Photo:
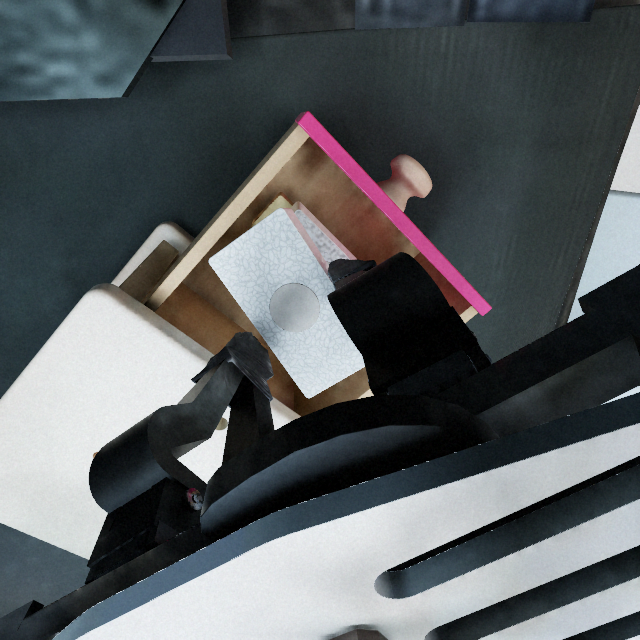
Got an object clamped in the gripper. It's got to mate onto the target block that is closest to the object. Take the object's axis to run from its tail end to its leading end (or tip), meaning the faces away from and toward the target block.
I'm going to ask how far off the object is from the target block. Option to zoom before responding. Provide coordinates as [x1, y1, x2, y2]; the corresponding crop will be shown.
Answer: [180, 170, 480, 470]
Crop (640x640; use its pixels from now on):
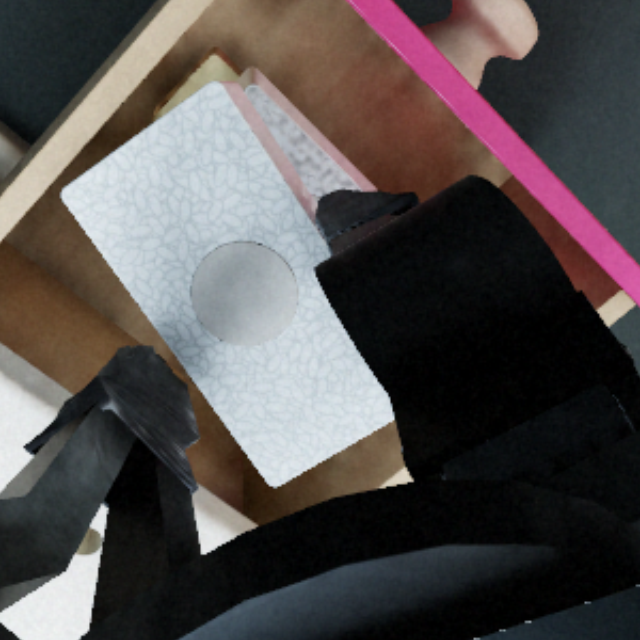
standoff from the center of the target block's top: 34.3 mm
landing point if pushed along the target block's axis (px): (256, 215)
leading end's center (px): (259, 273)

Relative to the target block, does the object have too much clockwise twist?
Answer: Yes.

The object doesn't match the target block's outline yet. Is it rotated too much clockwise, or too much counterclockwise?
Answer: It's rotated too much clockwise.
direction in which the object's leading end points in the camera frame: [0.08, -0.26, 0.96]

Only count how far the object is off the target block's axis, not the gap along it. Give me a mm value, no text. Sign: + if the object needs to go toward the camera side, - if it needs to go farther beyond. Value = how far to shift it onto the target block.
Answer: -6.5

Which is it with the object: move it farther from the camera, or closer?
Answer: Move it farther from the camera, 6.5 mm.
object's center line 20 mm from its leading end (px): (246, 296)

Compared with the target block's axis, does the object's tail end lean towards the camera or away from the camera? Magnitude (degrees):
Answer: towards, 13°

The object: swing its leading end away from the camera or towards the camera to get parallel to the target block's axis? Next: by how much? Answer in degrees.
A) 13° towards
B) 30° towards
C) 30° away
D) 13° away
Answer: A

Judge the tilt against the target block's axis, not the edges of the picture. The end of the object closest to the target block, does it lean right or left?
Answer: It leans right.

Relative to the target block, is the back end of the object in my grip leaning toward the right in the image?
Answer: No
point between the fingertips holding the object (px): (248, 294)
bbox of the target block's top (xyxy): [146, 79, 450, 365]
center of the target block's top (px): (304, 235)
